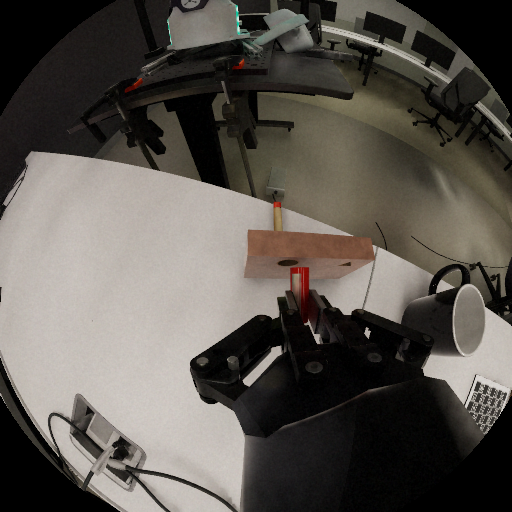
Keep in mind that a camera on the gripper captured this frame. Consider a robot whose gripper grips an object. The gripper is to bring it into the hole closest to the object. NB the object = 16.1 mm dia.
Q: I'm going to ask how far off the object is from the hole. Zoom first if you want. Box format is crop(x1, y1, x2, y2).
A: crop(250, 230, 350, 330)
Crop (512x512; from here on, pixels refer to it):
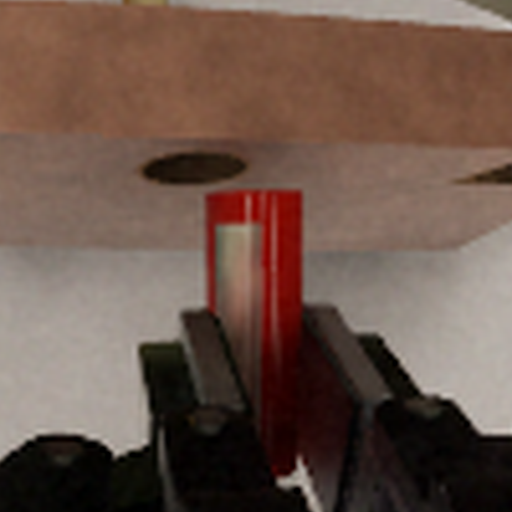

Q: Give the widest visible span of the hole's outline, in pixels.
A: 103

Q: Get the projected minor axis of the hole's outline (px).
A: 31

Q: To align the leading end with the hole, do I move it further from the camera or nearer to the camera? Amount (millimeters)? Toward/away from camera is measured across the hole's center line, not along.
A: Hard to tell from this view: somewhere between 0.0 mm and 13.0 mm further. A closer look or another angle would help.

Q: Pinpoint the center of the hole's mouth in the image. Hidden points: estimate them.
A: (194, 169)

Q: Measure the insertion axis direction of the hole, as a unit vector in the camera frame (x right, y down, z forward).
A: [0.00, -0.94, 0.34]

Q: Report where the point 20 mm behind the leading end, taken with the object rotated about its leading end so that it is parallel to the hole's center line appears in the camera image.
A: (260, 313)

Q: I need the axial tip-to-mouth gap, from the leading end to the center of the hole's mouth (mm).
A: 7.1

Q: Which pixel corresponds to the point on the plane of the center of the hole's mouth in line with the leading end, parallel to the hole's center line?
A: (250, 149)

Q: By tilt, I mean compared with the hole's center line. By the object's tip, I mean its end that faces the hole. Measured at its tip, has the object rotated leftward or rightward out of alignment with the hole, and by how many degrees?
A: Rightward, 2°

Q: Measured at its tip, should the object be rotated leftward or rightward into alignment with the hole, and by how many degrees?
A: Leftward, 2°

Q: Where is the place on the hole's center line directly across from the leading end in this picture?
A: (196, 209)

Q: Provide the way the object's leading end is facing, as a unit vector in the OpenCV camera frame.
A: [-0.01, -1.00, 0.08]

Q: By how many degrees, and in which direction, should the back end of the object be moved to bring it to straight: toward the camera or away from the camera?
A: 15°, toward the camera

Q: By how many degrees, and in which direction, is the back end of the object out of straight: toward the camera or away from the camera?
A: 15°, away from the camera

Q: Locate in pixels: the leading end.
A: (253, 191)
